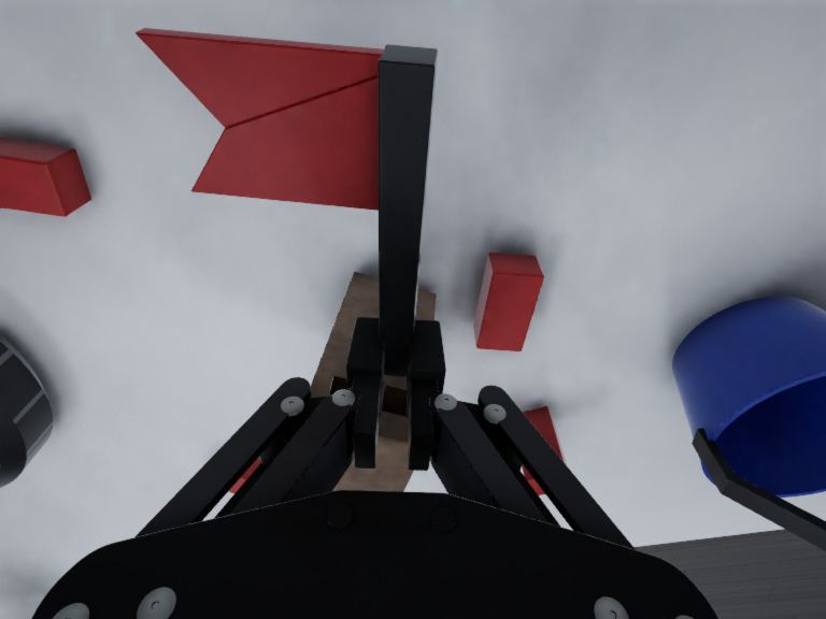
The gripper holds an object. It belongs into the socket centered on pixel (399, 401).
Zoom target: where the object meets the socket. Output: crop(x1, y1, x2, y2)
crop(240, 230, 470, 460)
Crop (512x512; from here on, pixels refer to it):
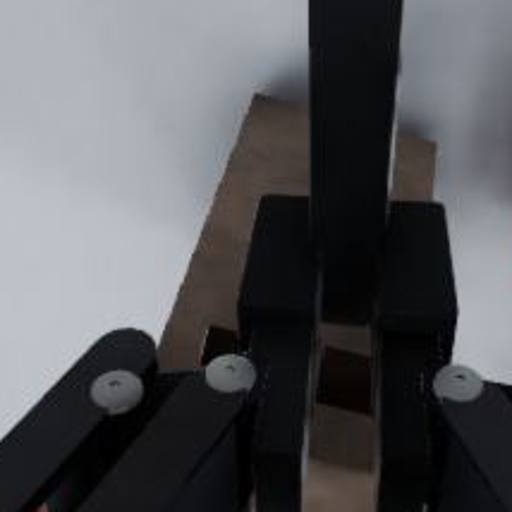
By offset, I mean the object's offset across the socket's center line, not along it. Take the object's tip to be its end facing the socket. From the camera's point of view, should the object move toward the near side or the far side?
Toward the far side.
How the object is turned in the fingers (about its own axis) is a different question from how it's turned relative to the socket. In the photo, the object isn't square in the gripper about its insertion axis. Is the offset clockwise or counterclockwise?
Clockwise
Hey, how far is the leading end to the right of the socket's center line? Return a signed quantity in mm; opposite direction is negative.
-4
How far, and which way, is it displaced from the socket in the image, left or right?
4 mm left
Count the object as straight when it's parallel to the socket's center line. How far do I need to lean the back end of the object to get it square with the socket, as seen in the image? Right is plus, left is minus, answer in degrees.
10°
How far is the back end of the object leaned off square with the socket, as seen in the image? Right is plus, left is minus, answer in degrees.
-10°
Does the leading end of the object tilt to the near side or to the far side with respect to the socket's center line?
far side
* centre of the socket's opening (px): [355, 381]
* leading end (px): [347, 307]
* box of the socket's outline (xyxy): [313, 345, 394, 420]
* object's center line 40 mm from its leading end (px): [358, 47]
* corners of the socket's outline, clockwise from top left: [324, 345], [394, 362], [388, 420], [313, 402]
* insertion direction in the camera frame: [-0.26, 0.76, 0.59]
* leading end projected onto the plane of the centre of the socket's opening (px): [313, 406]
